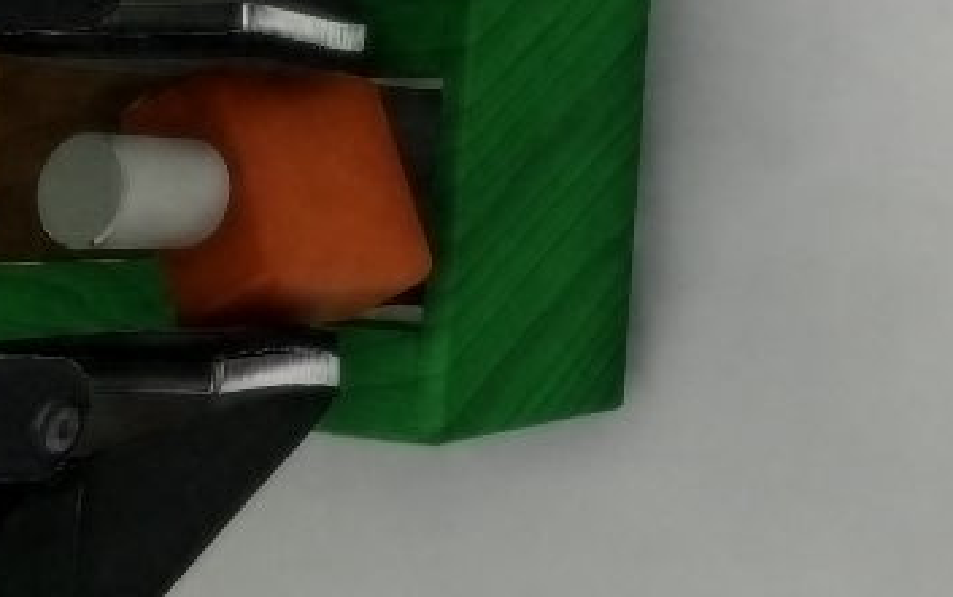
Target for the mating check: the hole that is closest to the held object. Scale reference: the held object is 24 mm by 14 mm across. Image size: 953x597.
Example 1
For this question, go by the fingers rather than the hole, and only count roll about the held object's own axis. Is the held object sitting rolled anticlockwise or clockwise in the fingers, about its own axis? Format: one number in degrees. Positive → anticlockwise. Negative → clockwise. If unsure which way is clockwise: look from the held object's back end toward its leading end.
25
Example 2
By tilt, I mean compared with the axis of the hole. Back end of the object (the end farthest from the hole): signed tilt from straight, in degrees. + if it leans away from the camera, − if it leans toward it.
-3°
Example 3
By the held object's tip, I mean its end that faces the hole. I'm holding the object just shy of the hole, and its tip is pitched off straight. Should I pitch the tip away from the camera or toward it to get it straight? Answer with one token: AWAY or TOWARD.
TOWARD
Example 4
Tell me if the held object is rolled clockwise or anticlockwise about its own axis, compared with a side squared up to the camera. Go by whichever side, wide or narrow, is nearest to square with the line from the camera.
anticlockwise
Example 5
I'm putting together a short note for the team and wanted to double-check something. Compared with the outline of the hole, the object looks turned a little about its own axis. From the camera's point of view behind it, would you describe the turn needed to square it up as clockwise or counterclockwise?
Clockwise
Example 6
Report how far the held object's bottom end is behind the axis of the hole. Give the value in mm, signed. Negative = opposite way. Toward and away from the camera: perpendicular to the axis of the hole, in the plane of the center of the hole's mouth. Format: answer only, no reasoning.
-0.1
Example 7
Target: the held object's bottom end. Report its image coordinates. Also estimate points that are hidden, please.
(363, 196)
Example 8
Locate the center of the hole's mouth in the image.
(367, 197)
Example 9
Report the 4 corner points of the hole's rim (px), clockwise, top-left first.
(318, 74), (440, 75), (418, 326), (294, 317)
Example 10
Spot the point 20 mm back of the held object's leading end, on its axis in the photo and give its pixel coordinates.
(221, 193)
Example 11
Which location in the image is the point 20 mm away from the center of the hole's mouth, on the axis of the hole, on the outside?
(218, 195)
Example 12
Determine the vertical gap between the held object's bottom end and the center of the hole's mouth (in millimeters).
0.6
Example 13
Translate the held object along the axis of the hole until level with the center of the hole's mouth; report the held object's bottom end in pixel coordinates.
(367, 196)
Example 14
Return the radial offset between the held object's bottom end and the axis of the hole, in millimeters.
0.1
